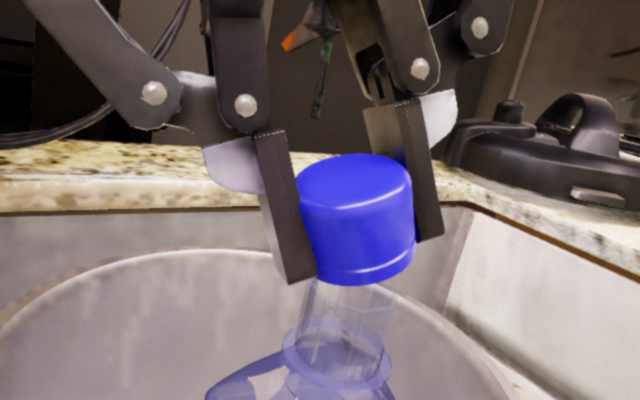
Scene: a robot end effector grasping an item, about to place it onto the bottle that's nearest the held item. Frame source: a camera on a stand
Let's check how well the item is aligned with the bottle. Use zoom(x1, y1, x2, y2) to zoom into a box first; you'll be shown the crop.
zoom(250, 150, 470, 370)
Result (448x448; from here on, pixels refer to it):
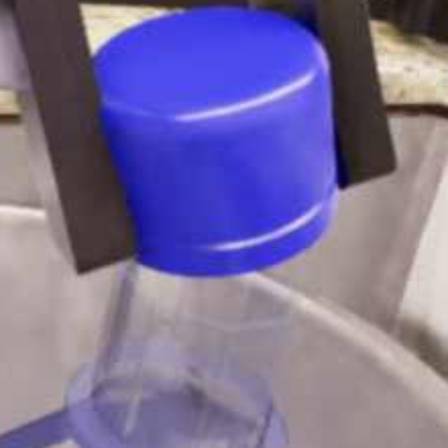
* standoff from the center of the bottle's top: 10.8 mm
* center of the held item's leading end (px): [217, 200]

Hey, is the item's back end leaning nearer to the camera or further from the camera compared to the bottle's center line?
nearer

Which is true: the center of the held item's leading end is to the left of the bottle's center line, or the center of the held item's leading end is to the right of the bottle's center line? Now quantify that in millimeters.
1.6 mm left

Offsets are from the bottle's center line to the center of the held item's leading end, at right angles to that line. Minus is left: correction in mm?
1.6 mm
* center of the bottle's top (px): [210, 279]
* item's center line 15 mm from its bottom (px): [206, 103]

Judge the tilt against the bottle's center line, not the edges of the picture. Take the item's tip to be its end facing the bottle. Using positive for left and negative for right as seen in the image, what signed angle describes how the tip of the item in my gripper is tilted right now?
-16°

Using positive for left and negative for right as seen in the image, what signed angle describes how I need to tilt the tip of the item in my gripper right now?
16°
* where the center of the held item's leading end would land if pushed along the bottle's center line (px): [200, 272]
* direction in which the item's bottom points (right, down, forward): [0.13, 0.87, 0.48]
